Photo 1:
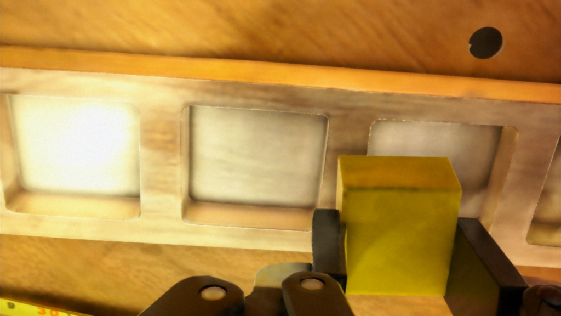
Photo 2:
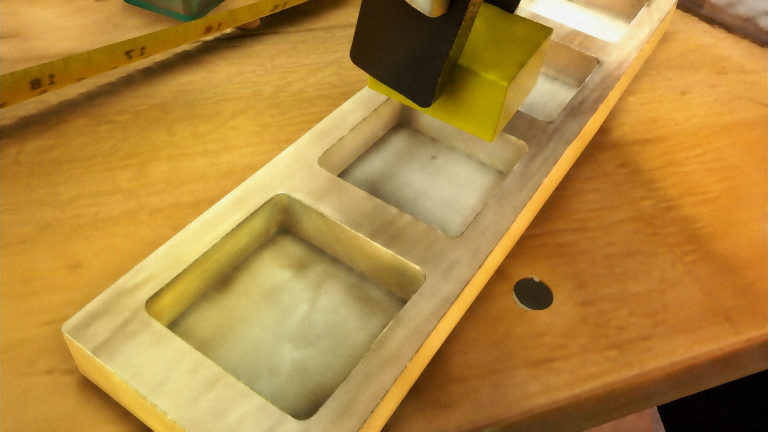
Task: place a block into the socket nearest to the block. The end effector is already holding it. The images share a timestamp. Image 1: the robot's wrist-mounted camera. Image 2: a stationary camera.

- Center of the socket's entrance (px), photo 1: (432, 183)
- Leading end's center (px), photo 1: (388, 208)
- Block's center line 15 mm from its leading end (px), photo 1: (396, 241)
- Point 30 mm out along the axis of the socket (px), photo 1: (457, 249)
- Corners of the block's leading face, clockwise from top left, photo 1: (338, 154), (448, 155), (433, 258), (332, 257)
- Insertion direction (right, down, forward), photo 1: [0.01, -0.49, 0.87]
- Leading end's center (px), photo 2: (453, 86)
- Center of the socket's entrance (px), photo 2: (426, 154)
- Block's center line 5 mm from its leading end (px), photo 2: (458, 69)
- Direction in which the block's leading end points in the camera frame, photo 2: [-0.12, 0.67, 0.73]
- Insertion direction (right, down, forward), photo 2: [-0.09, 0.68, 0.72]
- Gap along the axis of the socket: 10.8 mm
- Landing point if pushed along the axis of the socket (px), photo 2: (446, 122)
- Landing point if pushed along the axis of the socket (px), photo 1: (382, 187)

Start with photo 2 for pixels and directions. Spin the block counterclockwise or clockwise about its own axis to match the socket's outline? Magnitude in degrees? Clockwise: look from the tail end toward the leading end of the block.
Clockwise, 3.4°

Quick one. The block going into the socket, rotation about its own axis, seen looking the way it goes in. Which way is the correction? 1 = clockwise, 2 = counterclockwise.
1

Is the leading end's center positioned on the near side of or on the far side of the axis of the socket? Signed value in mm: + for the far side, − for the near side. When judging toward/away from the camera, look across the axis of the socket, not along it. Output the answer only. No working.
13.5

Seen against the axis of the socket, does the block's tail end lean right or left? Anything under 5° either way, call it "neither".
neither

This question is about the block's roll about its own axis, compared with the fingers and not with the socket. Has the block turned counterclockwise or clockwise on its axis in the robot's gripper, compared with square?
Counterclockwise
